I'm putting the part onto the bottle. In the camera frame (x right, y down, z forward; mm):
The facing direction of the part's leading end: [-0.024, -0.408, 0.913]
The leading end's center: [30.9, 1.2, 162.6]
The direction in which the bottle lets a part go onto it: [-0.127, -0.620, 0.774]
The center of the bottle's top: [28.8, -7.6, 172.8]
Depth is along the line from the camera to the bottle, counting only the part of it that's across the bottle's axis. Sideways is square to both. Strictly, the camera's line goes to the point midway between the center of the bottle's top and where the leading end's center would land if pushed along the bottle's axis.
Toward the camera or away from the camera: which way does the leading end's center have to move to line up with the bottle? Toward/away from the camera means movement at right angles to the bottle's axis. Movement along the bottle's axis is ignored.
toward

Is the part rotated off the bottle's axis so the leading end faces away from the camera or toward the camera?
away

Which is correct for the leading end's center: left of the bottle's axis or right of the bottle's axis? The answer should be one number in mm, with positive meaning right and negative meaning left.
0
